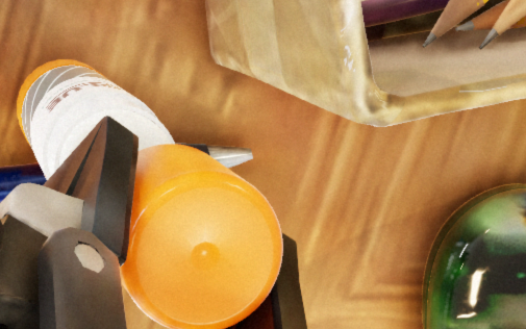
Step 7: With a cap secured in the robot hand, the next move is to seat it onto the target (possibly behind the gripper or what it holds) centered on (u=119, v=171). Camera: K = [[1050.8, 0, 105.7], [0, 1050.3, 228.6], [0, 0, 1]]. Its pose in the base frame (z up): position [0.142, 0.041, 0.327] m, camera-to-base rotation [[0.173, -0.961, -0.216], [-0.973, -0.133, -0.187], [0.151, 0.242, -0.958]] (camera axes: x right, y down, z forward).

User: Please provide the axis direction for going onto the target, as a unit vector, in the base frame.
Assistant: [0.00, 0.00, -1.00]
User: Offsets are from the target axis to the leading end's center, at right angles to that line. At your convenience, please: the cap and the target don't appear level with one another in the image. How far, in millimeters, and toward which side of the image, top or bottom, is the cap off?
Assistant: Toward the bottom, 6.5 mm
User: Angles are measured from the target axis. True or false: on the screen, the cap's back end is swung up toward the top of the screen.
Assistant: False
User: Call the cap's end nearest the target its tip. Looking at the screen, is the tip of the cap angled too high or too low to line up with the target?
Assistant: Too high
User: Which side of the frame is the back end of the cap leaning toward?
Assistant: Right
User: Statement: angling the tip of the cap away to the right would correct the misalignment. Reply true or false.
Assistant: true
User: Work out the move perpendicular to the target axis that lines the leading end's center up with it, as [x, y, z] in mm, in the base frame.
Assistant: [5.2, 8.0, 0.0]
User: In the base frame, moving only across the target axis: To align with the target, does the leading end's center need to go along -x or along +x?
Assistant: +x
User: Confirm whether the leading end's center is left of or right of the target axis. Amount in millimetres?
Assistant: Right, 6.9 mm
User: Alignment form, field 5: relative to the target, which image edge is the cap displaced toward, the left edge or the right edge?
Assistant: Right edge
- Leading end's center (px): (167, 217)
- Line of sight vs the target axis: 14 degrees
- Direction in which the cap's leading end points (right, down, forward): [-0.21, -0.27, 0.94]
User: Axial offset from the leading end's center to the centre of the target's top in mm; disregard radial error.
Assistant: Unclear when looking along the axis: about 0 to 21 mm. A look from the side would settle it.
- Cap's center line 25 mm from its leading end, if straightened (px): (199, 254)
